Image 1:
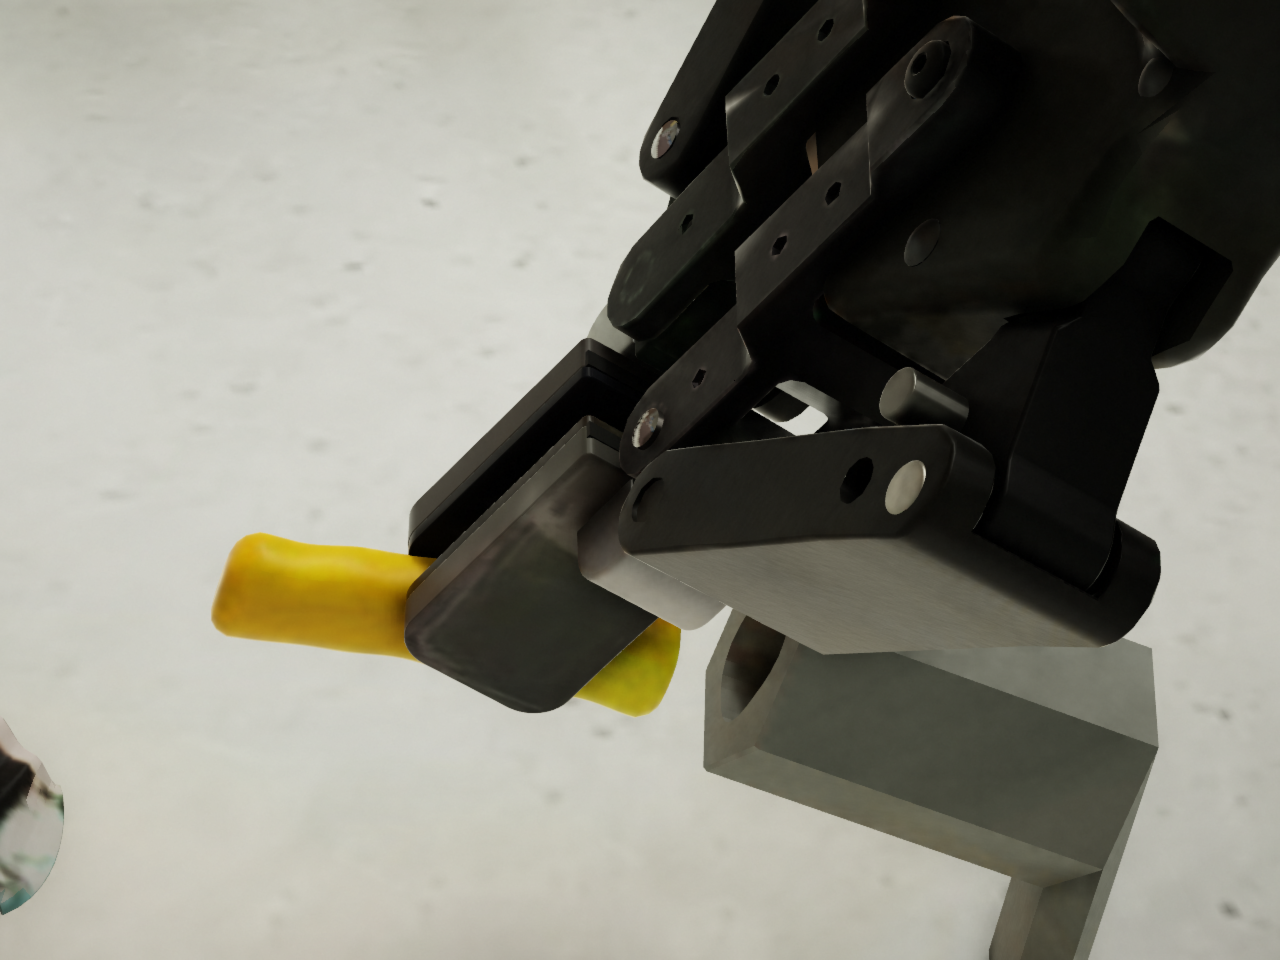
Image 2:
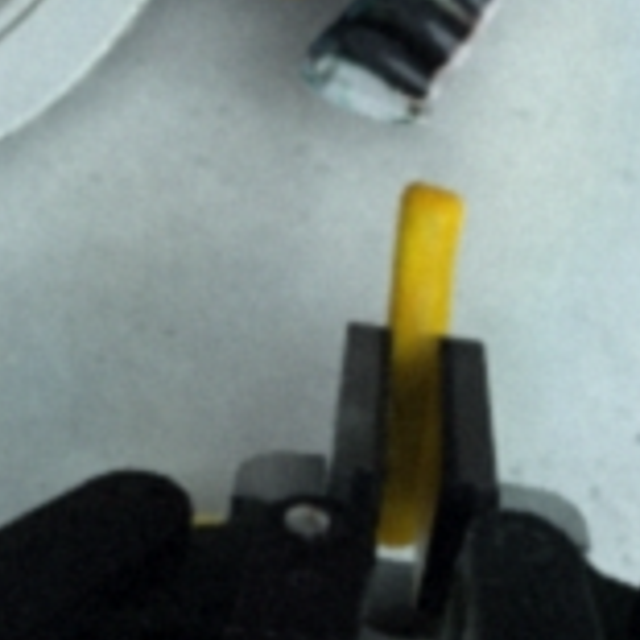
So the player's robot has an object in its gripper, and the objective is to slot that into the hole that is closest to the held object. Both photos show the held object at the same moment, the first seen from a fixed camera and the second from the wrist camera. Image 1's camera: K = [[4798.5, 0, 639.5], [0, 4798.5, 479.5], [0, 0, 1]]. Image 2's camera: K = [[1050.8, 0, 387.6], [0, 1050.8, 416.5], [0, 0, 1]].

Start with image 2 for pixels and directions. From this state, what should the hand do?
Swing the object's rear end 3° to the right and 9° nearer to the camera, pivoting on its leading end. Move the object 5 mm to the right and 2 mm nearer to the camera. Then guide it straight in.
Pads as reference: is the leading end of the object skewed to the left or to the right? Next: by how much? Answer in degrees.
0°
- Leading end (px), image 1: x=673, y=665
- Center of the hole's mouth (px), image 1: x=755, y=647
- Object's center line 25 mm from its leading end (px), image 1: x=462, y=624
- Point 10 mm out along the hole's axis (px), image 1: x=677, y=619
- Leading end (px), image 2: x=382, y=539
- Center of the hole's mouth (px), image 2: x=401, y=604
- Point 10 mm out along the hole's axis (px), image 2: x=413, y=548
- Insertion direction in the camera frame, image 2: [-0.18, 0.91, 0.37]
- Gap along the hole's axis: 9 mm
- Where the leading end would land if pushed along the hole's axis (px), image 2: x=371, y=590
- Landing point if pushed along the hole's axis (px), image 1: x=745, y=690
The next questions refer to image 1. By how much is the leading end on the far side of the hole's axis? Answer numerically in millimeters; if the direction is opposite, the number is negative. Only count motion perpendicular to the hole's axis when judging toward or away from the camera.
-2
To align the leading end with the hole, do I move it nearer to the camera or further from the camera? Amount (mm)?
Further, 2 mm
